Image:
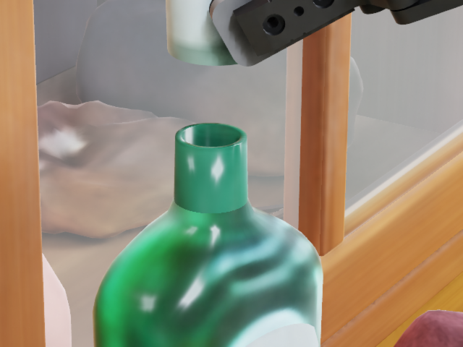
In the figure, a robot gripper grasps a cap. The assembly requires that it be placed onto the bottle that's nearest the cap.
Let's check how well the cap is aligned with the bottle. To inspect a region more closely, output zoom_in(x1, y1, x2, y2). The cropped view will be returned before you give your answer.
zoom_in(100, 0, 290, 190)
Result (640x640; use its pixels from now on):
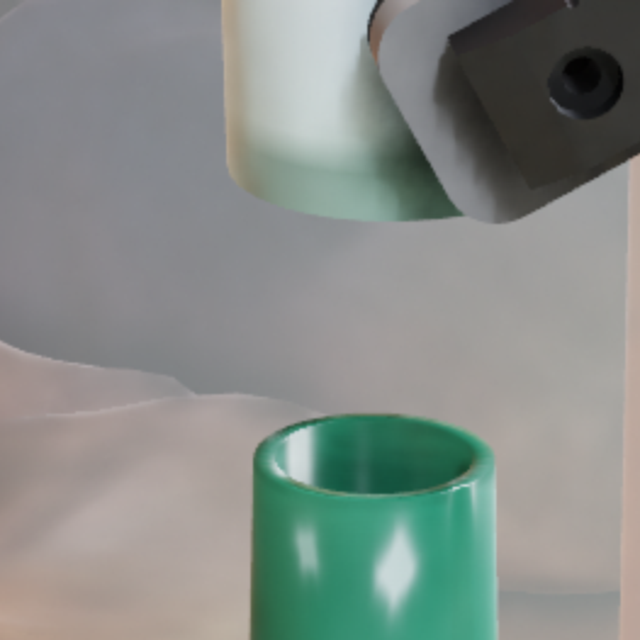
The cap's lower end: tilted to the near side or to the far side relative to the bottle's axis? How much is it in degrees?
1 deg to the far side
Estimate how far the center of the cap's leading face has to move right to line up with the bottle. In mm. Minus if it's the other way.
-2.3
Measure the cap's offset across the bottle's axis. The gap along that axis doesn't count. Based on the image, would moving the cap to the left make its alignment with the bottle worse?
No
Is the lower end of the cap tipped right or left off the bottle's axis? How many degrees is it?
1 deg right
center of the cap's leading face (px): (400, 159)
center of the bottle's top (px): (374, 457)
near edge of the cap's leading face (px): (400, 221)
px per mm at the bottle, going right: 11.0
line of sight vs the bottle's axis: 68 deg
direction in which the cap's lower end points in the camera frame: [0.02, 0.91, 0.41]
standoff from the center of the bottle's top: 28.4 mm
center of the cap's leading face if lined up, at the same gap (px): (375, 161)
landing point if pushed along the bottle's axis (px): (399, 454)
